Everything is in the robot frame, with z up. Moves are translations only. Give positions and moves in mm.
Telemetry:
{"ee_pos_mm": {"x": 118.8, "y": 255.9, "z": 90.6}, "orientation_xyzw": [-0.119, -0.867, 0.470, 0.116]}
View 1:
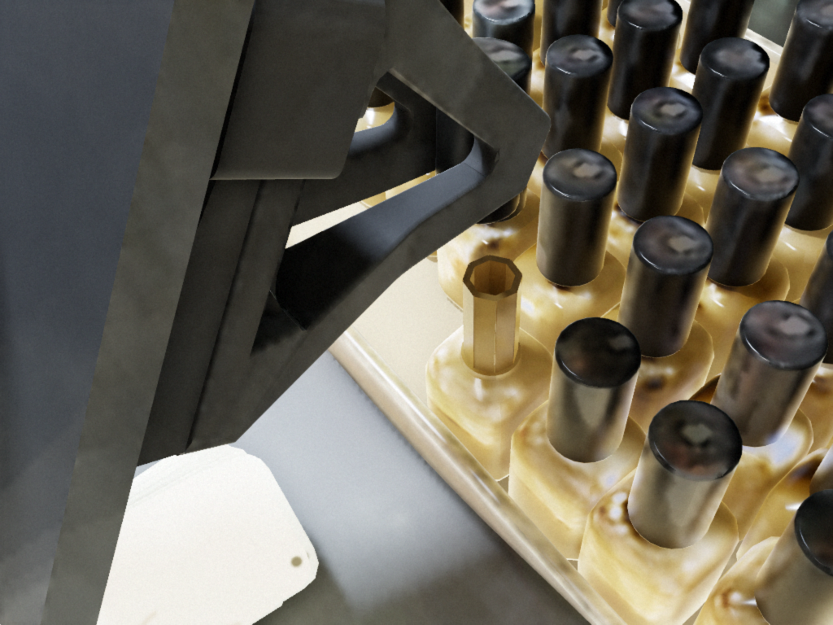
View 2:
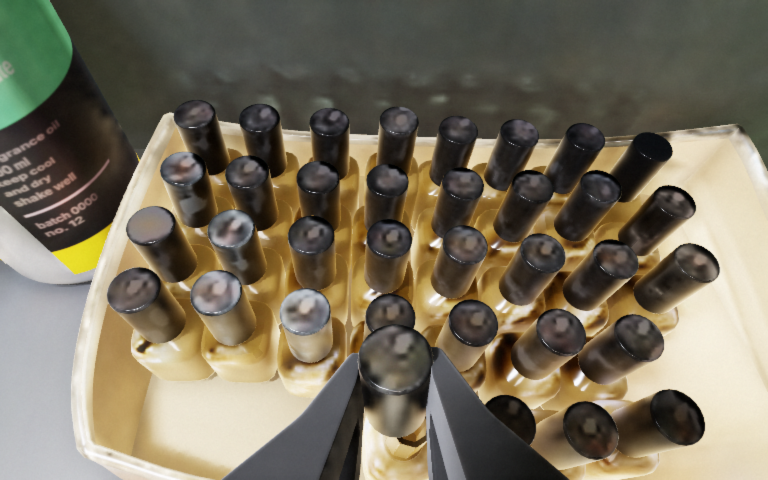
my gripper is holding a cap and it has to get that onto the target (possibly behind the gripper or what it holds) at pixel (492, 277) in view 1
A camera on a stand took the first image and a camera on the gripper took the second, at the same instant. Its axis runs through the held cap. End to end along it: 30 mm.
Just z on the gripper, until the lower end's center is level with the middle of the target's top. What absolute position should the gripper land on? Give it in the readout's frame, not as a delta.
{"x": 118.8, "y": 255.9, "z": 74.3}
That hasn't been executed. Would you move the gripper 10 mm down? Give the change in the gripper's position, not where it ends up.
{"x": 0.0, "y": 0.0, "z": -10.0}
